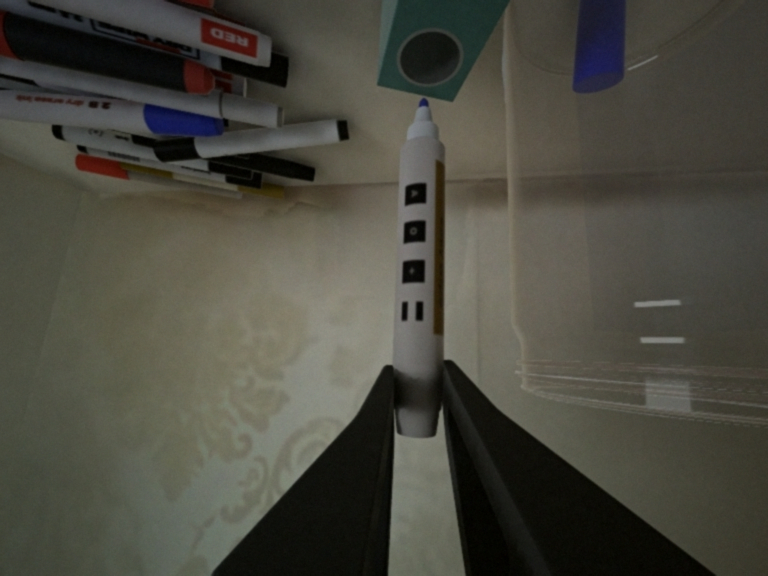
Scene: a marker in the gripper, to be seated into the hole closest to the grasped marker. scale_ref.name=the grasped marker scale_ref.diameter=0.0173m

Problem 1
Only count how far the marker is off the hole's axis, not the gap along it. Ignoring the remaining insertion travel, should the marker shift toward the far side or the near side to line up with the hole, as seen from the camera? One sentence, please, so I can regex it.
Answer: It should shift toward the near side.
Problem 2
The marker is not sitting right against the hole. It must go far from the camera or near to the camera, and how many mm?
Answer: Near to the camera, by 12.1 mm.
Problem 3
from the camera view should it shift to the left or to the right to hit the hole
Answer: to the right
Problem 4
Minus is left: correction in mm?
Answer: 1.7 mm
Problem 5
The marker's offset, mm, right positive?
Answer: -1.7 mm
